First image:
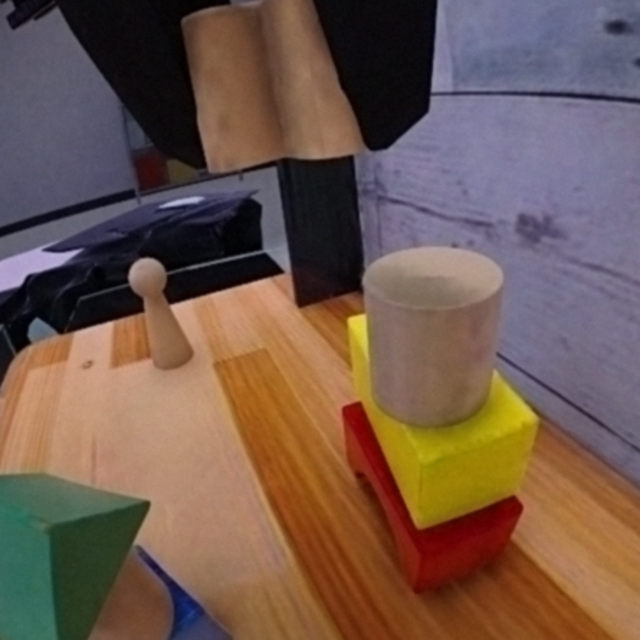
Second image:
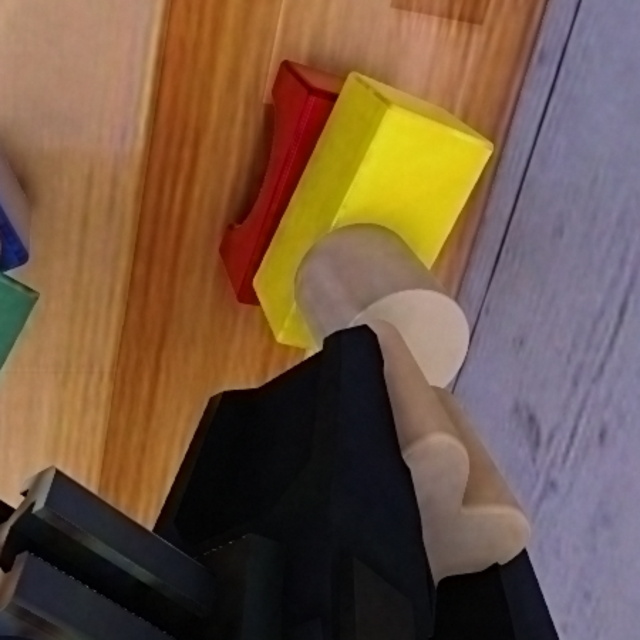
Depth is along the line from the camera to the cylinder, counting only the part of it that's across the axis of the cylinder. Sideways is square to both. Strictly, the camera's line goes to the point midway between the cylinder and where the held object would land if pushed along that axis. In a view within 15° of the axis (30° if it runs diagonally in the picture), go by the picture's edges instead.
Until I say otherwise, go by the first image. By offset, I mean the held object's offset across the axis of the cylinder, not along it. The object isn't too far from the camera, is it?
No, it isn't.
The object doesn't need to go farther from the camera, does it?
Yes, it does.
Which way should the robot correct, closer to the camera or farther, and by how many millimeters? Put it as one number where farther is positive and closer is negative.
+4.2 mm
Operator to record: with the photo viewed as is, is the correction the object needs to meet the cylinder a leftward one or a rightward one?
Rightward
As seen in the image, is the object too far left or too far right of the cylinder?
Too far left
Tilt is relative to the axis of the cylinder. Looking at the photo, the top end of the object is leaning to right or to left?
left
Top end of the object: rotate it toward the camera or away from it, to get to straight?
Away
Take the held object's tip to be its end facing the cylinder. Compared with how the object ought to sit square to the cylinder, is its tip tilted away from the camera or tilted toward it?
Away from the camera
